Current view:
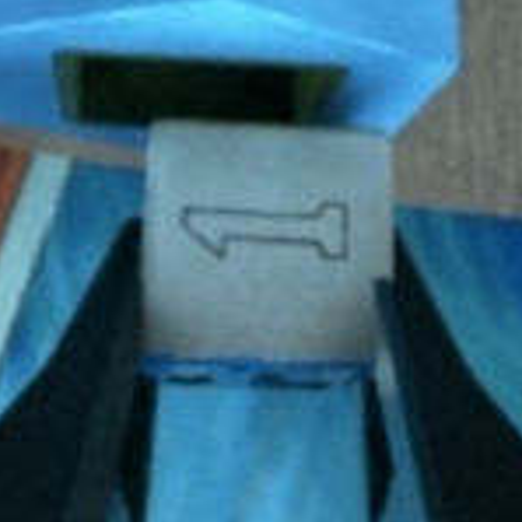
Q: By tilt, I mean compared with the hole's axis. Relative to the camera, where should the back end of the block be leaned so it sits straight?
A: Away from the camera

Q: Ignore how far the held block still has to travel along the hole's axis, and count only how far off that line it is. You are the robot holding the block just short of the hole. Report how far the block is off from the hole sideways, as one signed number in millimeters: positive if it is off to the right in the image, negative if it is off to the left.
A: +9.4 mm

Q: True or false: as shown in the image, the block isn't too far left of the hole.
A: True

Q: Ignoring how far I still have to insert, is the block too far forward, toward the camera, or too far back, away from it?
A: It's too far back.

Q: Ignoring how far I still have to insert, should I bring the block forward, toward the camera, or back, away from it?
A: I should bring it forward.

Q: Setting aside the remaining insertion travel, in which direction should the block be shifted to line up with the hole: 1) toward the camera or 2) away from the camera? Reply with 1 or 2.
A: 1
